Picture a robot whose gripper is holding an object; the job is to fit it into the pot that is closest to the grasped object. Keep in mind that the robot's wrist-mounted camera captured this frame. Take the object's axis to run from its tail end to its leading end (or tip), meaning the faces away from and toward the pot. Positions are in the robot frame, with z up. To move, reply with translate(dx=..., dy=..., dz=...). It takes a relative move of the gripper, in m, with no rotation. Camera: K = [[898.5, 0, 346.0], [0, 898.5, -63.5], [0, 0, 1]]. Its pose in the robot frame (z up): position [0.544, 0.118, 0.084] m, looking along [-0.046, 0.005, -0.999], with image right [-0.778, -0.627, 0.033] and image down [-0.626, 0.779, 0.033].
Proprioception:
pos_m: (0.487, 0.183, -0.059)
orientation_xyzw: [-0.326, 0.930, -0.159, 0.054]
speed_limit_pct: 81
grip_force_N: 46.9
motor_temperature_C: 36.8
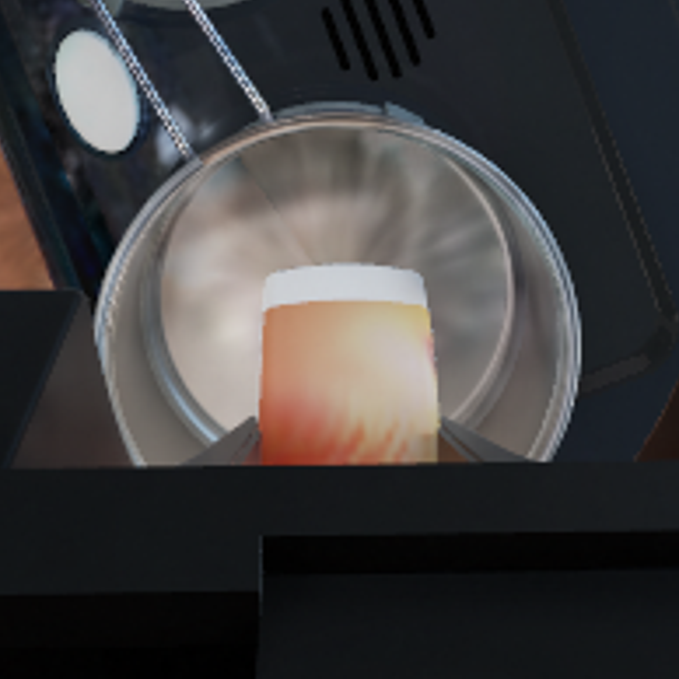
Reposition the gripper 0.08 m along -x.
translate(dx=-0.080, dy=0.000, dz=0.000)
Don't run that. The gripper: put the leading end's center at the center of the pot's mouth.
translate(dx=0.000, dy=0.000, dz=-0.024)
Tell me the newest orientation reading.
[-0.326, 0.930, -0.159, 0.054]
